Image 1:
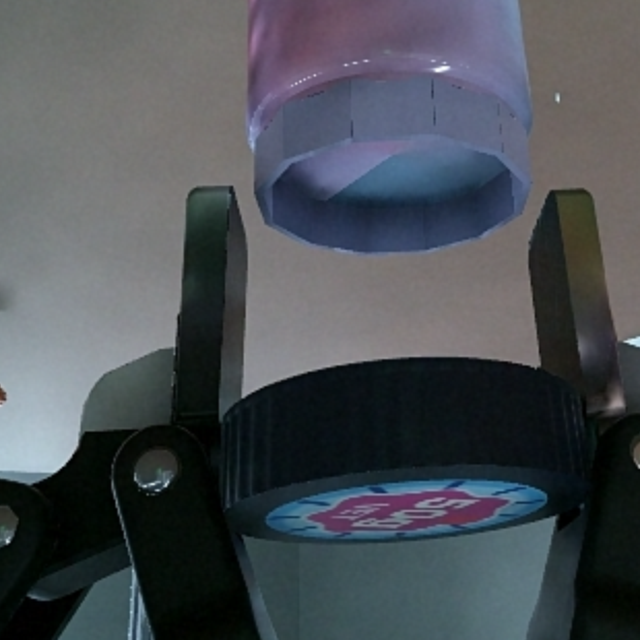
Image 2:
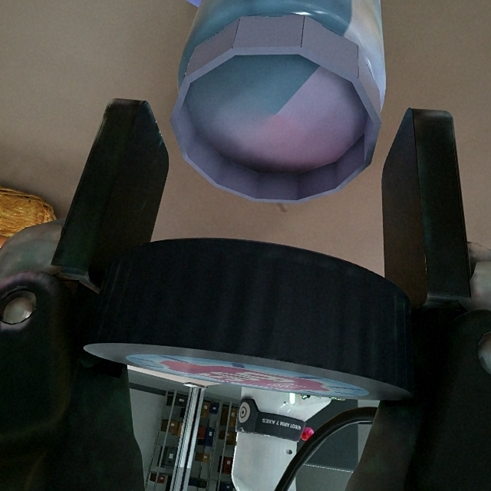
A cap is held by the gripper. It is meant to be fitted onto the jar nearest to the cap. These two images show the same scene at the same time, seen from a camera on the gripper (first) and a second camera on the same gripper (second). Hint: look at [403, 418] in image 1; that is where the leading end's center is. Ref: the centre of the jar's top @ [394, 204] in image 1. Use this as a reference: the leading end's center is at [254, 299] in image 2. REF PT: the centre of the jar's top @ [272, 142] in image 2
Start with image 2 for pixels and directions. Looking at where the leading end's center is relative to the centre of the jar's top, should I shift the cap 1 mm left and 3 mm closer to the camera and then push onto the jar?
No. Tilt the cap's tail end 6° closer to the camera, pivoting on its leading end. Then make that move, and push it straight on.
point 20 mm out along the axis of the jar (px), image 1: [400, 319]
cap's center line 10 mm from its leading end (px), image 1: [407, 487]
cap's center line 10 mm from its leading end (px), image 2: [247, 356]
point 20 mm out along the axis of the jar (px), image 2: [262, 216]
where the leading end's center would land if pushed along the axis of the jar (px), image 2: [274, 151]
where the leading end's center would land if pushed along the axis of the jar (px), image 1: [392, 196]
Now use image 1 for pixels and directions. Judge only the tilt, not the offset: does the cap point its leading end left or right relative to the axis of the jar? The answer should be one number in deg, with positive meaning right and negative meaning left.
-1
